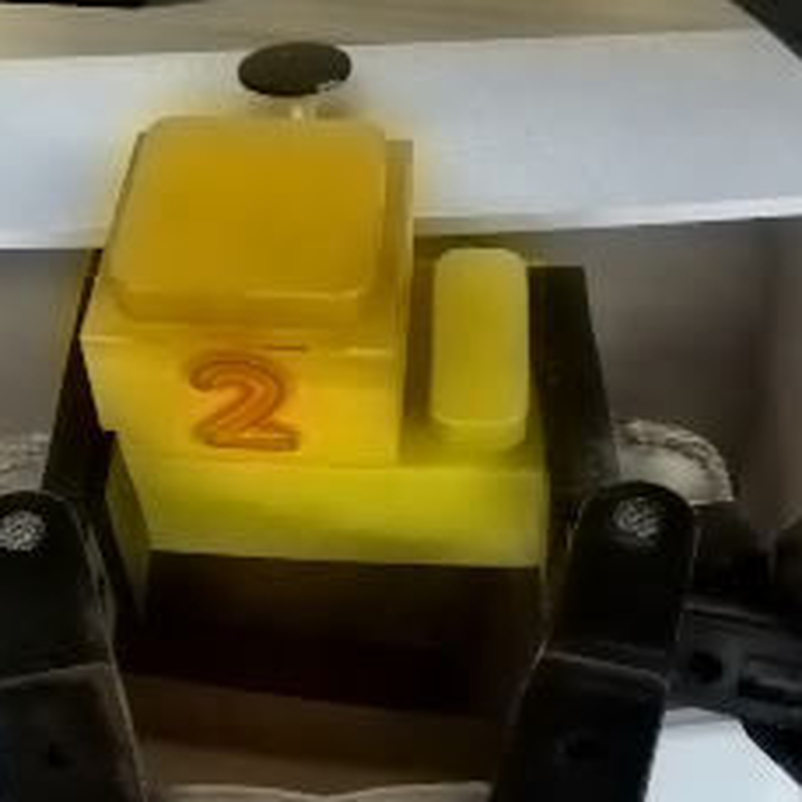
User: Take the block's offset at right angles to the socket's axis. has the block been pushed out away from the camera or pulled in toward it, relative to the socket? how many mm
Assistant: pushed out away from the camera, 9.8 mm

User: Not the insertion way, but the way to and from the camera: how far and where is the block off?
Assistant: 9.8 mm too far from the camera

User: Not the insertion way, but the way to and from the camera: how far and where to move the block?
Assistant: 9.8 mm closer to the camera

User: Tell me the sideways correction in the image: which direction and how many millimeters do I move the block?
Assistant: Right, 2.5 mm

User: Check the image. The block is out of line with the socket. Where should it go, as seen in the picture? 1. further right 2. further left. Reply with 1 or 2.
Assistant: 1

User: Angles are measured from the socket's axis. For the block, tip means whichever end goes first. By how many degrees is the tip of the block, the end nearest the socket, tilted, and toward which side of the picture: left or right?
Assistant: 12° to the right

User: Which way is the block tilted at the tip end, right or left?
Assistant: Right

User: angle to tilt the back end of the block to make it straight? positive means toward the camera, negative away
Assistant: -15°

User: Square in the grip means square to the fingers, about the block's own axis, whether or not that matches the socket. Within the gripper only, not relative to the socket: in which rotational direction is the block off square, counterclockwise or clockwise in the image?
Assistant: Clockwise

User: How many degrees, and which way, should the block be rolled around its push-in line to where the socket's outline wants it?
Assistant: 4° counterclockwise.
